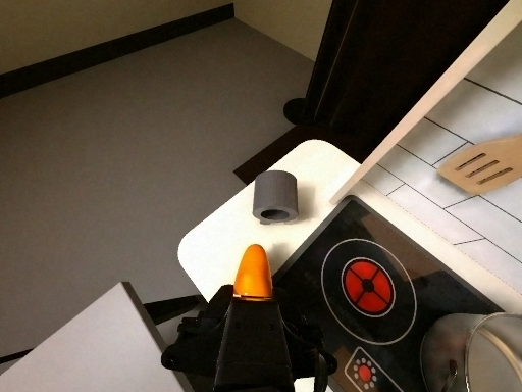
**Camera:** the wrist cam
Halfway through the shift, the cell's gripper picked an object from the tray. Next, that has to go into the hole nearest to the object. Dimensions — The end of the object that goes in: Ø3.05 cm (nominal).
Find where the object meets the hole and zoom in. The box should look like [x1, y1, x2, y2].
[180, 170, 330, 320]
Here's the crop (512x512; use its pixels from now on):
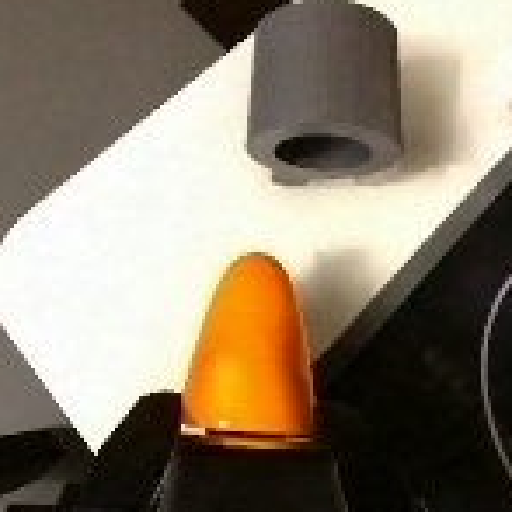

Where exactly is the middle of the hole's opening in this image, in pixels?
(323,153)

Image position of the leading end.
(258,253)

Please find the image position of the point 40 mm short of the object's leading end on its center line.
(247,403)

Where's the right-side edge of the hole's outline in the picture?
(373,156)

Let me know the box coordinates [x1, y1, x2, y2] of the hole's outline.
[273, 134, 373, 170]

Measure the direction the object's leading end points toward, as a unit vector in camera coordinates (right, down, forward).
[0.06, -0.89, 0.45]

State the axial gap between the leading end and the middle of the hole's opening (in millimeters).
33.7 mm

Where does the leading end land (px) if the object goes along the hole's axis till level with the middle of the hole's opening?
(265,148)
